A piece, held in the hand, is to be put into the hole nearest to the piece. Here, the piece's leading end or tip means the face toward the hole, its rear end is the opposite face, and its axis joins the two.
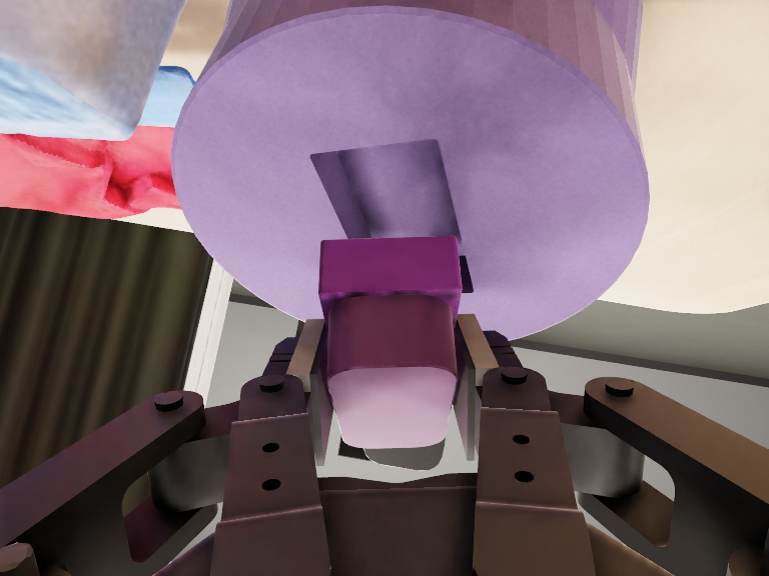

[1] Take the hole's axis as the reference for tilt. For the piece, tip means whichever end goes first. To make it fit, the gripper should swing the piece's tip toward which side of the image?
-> Right
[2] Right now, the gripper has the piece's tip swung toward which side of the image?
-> Left
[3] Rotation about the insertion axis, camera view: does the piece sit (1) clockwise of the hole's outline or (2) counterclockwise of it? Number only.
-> 1
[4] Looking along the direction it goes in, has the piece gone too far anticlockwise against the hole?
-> No
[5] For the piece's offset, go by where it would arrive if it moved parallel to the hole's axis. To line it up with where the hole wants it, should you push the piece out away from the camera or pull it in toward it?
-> Push out
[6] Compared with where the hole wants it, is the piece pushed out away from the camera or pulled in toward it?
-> Pulled in
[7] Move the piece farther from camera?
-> Yes
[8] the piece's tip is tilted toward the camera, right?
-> yes
